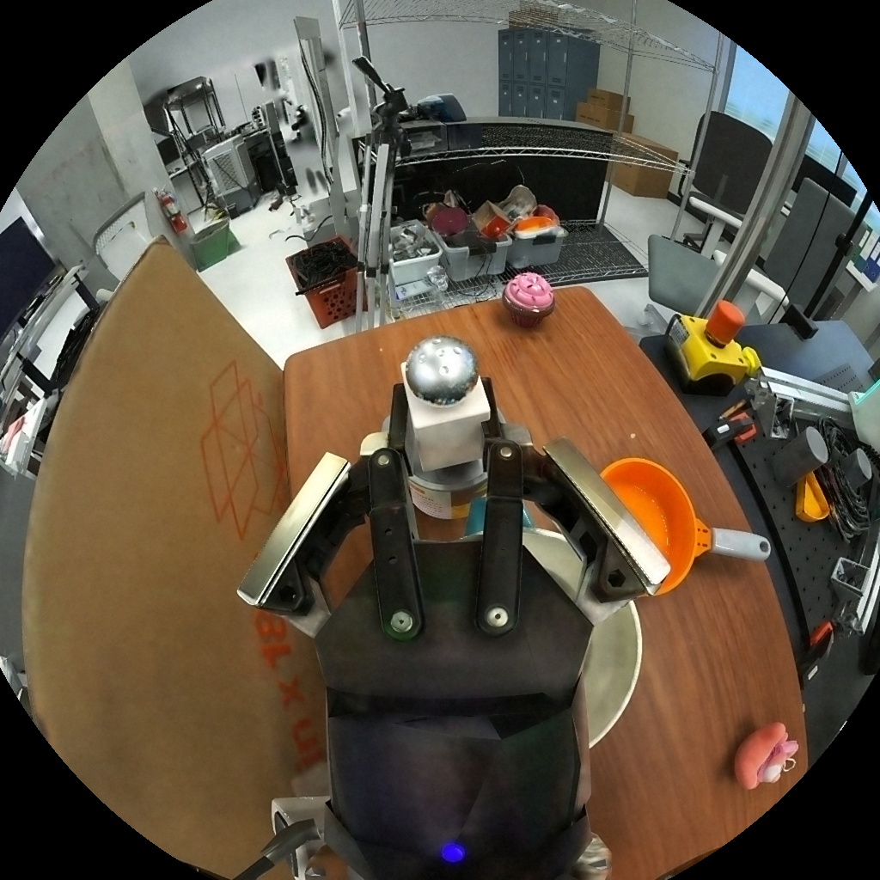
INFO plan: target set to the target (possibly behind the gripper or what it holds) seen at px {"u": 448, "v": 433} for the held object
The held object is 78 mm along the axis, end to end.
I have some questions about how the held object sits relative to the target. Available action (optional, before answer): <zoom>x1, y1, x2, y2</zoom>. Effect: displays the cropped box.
<zoom>300, 260, 630, 590</zoom>
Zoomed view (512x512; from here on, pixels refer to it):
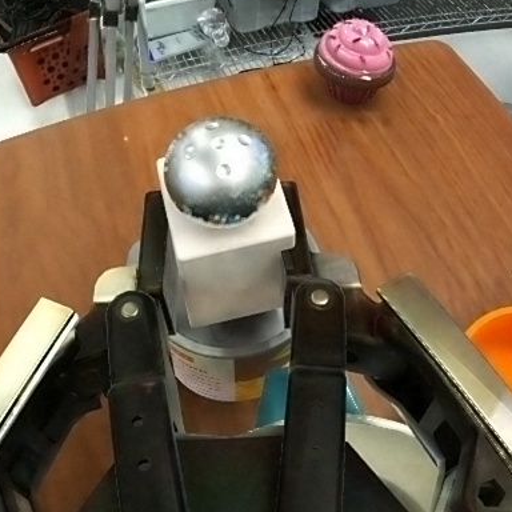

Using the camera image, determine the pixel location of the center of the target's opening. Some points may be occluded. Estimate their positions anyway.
[230, 269]

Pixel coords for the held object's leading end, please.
[230, 269]

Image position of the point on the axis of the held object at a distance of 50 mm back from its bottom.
[223, 204]

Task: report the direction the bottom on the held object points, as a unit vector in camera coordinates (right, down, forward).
[0.06, 0.31, 0.95]

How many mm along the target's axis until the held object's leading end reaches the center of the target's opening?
4.2 mm

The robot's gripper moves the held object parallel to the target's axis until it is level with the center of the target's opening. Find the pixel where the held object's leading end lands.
[230, 275]

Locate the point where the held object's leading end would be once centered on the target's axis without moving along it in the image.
[230, 263]

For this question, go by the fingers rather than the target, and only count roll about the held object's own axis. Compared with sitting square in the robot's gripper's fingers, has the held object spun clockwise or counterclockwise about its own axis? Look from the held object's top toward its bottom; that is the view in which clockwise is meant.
counterclockwise

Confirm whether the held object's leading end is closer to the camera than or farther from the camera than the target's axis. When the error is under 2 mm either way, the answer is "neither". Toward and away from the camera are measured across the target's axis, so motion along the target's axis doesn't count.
closer

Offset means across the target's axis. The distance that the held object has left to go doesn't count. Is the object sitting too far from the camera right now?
No

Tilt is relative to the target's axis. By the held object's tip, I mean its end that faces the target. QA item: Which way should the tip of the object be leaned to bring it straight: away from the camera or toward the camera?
The tip should be leaned 11° toward the camera.

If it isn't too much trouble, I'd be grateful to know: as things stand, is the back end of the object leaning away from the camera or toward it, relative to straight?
Toward

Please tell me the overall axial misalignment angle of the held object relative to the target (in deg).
11 degrees

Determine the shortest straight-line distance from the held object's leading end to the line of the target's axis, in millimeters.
2.7 mm
